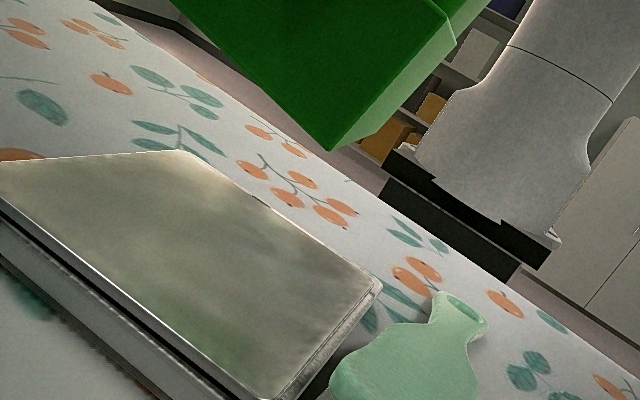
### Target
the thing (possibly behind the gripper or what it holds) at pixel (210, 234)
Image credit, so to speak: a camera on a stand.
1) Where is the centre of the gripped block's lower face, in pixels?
(278, 66)
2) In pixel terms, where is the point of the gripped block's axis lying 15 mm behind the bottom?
(311, 25)
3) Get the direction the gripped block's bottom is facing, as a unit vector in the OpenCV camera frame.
[-0.64, 0.69, 0.33]
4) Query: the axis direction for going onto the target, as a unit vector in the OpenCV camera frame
[-0.48, 0.83, 0.30]
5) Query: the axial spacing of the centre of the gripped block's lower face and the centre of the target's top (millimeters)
57.2
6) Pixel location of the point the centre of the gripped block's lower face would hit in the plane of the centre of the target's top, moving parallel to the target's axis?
(197, 227)
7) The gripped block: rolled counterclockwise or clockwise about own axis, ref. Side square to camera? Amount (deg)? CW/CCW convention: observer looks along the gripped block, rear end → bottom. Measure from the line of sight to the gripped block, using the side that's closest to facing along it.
17.4 degrees clockwise
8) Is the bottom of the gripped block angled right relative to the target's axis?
no
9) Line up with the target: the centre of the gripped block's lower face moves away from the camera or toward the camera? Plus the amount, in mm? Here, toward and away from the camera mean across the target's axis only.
0.5 mm toward
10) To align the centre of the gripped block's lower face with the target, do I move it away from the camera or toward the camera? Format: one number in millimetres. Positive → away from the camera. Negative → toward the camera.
-0.5
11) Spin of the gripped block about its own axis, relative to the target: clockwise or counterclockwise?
counterclockwise
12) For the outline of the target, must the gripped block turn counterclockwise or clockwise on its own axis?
clockwise
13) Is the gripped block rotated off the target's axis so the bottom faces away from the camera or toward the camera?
away
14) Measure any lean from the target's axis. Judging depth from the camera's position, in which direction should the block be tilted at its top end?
Away from the camera's position
